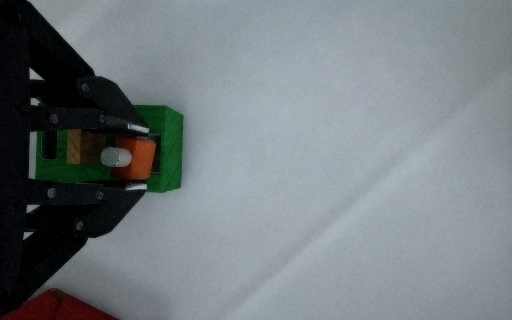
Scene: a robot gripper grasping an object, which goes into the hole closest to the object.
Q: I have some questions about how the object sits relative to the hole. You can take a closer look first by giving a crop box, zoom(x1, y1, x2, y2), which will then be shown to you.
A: zoom(90, 100, 190, 200)
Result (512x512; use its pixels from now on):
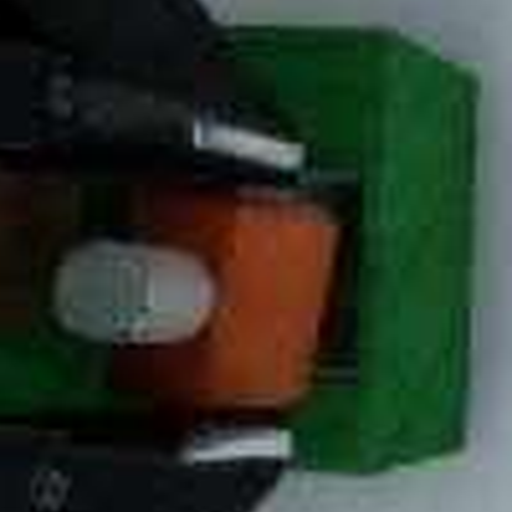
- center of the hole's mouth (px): [292, 272]
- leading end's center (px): [274, 299]
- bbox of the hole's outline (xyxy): [225, 165, 360, 379]
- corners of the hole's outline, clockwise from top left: [232, 165], [360, 169], [353, 379], [225, 375]
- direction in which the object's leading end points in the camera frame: [0.06, 0.01, 1.00]
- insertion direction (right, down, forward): [0.05, 0.01, 1.00]
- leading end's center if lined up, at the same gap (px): [277, 271]
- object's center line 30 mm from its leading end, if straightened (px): [138, 294]
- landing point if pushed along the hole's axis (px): [289, 299]
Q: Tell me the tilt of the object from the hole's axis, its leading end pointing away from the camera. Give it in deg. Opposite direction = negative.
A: 0
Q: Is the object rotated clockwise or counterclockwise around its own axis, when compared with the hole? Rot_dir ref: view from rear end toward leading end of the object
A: clockwise
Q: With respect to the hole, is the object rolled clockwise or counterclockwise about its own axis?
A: clockwise
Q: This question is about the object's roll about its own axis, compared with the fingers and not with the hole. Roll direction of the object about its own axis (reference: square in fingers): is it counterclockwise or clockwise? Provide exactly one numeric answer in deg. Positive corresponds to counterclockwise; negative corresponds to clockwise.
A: -10
